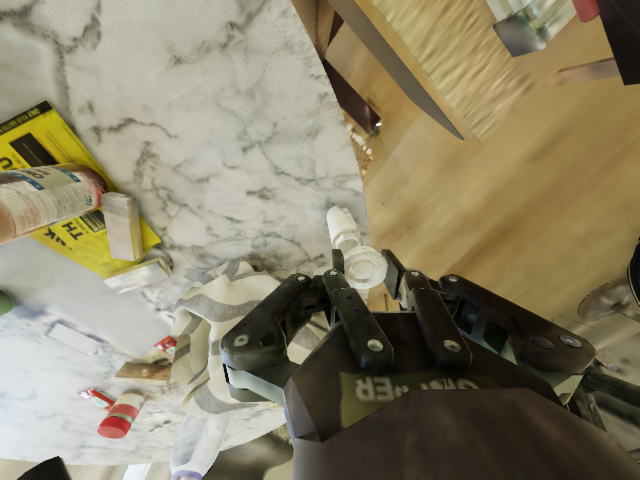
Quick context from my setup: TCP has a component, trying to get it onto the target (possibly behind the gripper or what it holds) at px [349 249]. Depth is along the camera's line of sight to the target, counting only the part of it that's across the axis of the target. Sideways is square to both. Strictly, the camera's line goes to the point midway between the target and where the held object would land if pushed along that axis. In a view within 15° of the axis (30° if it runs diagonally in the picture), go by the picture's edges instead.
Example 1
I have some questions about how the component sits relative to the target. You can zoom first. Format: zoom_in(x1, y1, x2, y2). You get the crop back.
zoom_in(320, 200, 420, 300)
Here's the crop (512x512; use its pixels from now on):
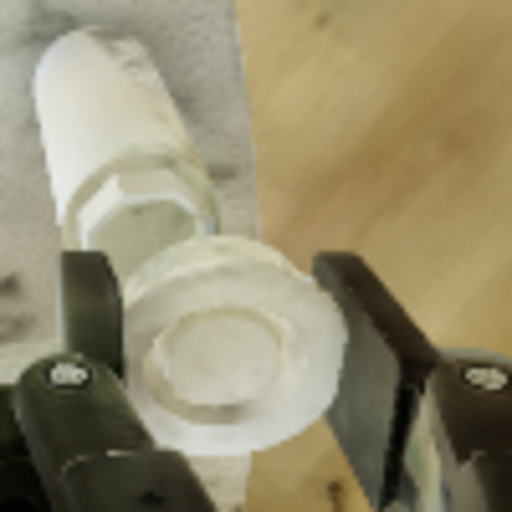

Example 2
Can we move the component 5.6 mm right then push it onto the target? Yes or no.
No. That move goes the wrong way. Swing the component's back end 5° right and 4° towards the camera, pivoting on its leading end. Move the component 5.6 mm left. Then slide it straight on.
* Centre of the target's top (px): (150, 251)
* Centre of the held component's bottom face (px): (210, 313)
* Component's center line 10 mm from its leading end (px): (221, 357)
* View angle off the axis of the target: 31°
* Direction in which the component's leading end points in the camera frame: [0.01, -0.54, 0.84]
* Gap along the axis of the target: 21.9 mm
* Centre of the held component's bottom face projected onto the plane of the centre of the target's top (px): (183, 242)
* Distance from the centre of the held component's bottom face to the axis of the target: 5.6 mm
